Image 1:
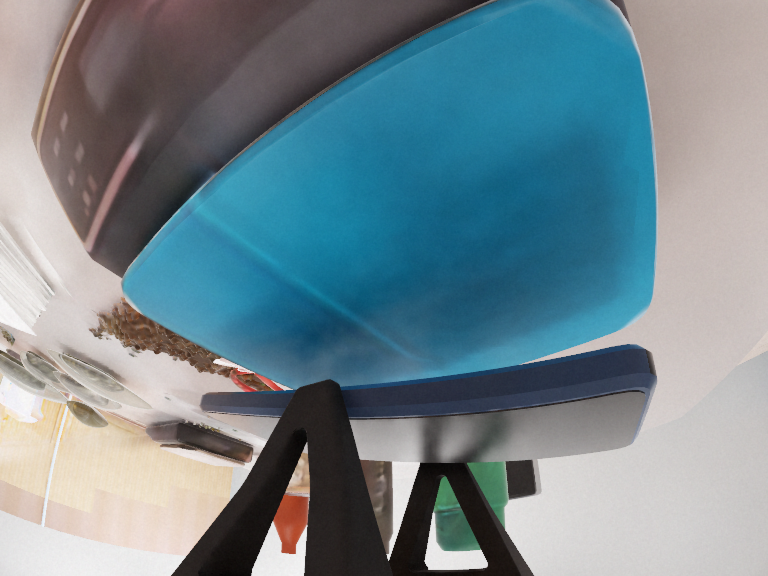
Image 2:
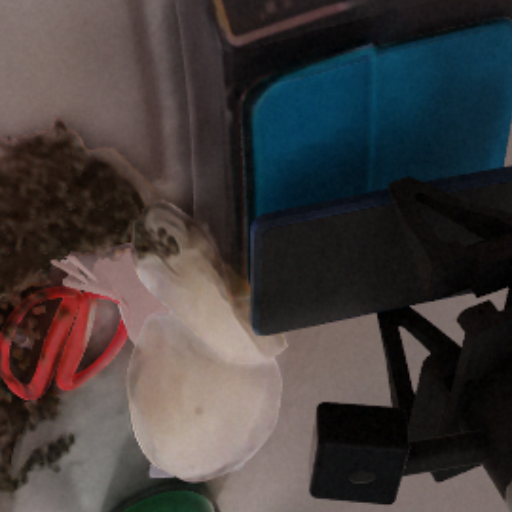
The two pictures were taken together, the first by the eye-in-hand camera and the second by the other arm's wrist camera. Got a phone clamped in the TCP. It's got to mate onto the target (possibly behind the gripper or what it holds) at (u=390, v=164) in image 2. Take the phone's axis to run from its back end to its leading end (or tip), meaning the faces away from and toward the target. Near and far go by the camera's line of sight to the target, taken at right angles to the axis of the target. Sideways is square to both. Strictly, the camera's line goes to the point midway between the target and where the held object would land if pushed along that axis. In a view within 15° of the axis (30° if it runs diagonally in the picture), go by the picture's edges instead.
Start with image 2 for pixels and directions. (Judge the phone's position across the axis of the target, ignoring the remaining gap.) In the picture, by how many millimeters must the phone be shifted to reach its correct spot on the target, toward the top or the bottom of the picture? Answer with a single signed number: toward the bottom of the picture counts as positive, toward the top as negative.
-26 mm
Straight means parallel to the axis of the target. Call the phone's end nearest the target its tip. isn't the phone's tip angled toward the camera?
no
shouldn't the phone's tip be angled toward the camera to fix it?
yes
